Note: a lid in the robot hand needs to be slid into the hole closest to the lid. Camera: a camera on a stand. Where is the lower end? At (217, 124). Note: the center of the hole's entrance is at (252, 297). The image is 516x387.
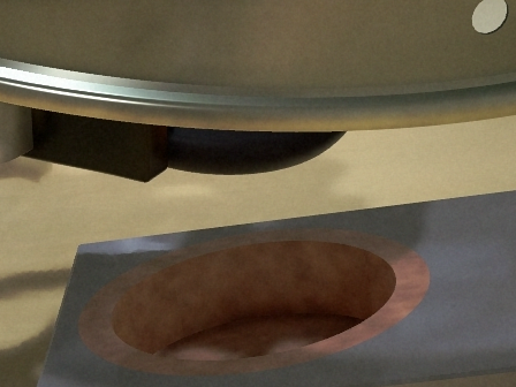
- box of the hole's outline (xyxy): [111, 240, 396, 360]
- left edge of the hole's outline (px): (110, 320)
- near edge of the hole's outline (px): (262, 355)
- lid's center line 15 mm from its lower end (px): (221, 54)
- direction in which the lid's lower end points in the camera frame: [-0.04, 0.85, 0.52]
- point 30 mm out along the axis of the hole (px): (230, 158)
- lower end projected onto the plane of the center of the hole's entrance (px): (245, 294)

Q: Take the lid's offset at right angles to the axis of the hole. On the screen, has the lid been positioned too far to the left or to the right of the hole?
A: It has been positioned too far to the left.

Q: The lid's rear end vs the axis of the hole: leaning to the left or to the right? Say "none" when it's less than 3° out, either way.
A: right

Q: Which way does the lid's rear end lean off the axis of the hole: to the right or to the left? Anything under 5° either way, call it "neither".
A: right

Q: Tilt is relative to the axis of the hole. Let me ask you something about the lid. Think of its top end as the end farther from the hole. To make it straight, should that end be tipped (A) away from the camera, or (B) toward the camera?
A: A
